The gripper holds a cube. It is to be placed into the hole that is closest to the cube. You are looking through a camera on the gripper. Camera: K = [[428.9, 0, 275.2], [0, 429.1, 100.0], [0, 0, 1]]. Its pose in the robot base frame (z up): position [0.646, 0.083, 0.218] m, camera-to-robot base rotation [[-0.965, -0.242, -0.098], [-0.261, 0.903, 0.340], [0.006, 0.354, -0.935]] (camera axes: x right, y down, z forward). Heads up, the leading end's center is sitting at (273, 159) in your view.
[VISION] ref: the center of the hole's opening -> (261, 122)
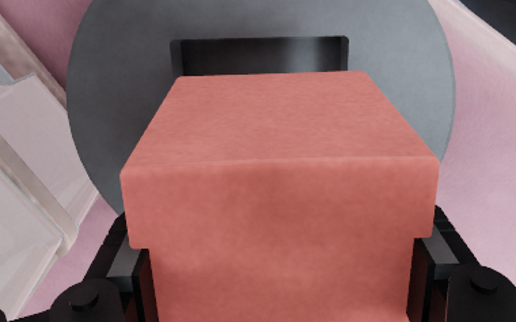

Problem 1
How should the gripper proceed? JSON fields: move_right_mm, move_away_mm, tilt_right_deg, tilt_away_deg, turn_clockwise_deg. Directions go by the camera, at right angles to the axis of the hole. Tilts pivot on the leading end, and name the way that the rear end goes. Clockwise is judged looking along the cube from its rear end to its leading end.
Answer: {"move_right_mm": -5.4, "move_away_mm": -4.1, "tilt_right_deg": -2, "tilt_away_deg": 1, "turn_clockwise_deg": 0}
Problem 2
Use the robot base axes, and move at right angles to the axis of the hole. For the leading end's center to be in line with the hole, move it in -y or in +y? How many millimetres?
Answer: -y, 2.8 mm
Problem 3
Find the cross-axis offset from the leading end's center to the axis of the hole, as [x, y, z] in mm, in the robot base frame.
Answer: [6.2, -2.8, 0.0]
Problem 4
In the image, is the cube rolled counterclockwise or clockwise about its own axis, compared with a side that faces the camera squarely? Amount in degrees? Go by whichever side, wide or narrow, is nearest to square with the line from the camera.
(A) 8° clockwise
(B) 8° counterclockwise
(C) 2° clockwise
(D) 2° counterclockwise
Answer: C
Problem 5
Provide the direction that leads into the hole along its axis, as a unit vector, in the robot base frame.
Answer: [0.00, 0.00, -1.00]
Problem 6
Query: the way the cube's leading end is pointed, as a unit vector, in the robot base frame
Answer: [0.03, 0.03, -1.00]
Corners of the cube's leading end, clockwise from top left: (175, 75), (365, 69), (357, 230), (192, 237)
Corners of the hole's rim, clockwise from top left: (168, 39), (349, 35), (342, 193), (185, 197)
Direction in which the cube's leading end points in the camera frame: [-0.04, -0.34, 0.94]
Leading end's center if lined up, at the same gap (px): (260, 149)
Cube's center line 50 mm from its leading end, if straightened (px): (273, 244)
